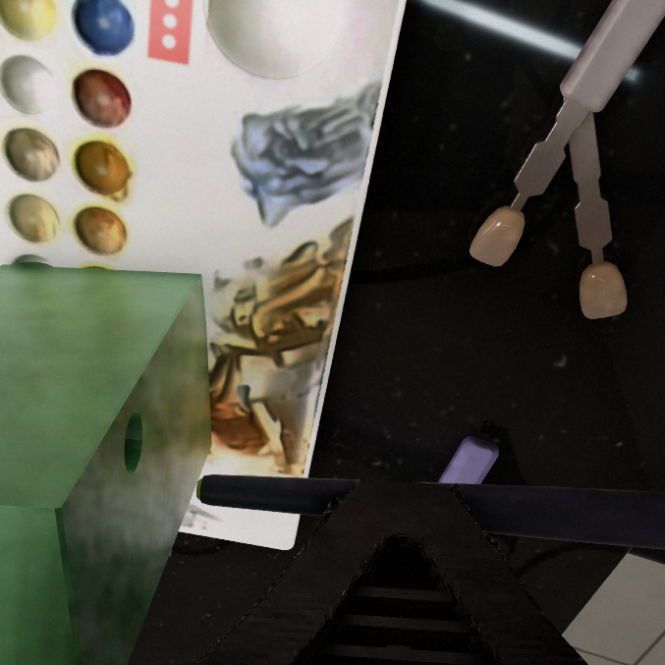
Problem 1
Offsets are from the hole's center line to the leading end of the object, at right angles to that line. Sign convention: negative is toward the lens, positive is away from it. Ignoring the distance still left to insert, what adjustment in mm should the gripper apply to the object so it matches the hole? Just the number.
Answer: -7.5
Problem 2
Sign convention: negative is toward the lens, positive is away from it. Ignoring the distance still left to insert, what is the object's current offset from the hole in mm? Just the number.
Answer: 7.5
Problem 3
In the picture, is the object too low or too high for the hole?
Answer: It's too low in the picture.
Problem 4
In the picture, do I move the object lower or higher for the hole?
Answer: Move it higher in the picture.
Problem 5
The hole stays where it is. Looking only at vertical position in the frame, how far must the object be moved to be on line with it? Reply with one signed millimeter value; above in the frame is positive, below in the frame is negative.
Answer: +6.6 mm
